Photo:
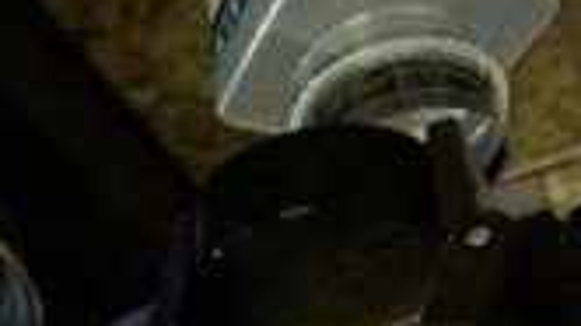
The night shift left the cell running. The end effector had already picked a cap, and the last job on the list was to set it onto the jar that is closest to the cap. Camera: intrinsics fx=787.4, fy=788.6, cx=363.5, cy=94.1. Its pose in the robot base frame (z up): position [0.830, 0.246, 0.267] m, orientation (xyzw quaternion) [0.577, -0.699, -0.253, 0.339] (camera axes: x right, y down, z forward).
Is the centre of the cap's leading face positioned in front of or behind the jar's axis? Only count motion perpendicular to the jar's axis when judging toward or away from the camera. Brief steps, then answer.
Leading end at (326, 201), jar at (415, 170)
Gap along the axis ≈ 11.7 mm
Pushed straight on, it lands at (318, 158)
Its miss has a component of 33.7 px toward the viewer
Scale that way ≈ 2.48 px/mm
Offset = 33.7 / 2.48 = 13.6 mm
Final answer: in front
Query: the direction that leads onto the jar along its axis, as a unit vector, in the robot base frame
[0.00, 0.00, -1.00]
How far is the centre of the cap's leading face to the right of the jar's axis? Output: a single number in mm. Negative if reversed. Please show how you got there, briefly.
Leading end at (326, 201), jar at (415, 170)
Gap along the axis ≈ 11.7 mm
Pushed straight on, it lands at (318, 158)
Its miss has a component of 91.7 px to the left
Scale that way ≈ 4.31 px/mm
Offset = 91.7 / 4.31 = 21.3 mm
Final answer: -21.3
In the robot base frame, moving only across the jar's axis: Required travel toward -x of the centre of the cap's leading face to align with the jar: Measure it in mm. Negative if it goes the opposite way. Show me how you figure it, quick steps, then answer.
Move to the right ≈ 21.3 mm, along [0.03, -1.00, 0.00]
Move away from the viewer ≈ 13.6 mm, along [-1.00, -0.03, 0.00]
x: 21.3 × 0.03 + 13.6 × -1.0 = -13.0 mm
Final answer: 13.0
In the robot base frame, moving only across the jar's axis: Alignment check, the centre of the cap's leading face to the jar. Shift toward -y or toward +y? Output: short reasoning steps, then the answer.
Move to the right ≈ 21.3 mm, along [0.03, -1.00, 0.00]
Move away from the viewer ≈ 13.6 mm, along [-1.00, -0.03, 0.00]
y: 21.3 × -1.0 + 13.6 × -0.03 = -21.7 mm
Final answer: -y
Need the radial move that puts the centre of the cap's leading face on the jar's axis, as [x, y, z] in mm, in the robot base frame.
[-13.0, -21.7, 0.0]
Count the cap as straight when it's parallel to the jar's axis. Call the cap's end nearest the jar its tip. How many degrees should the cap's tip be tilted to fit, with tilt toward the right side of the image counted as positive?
-2°
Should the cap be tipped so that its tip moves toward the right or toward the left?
Its tip should move toward the left.
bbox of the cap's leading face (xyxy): [197, 121, 449, 265]
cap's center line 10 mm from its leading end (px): (331, 242)
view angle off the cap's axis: 57°
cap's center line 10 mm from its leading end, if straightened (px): (333, 242)
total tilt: 2°
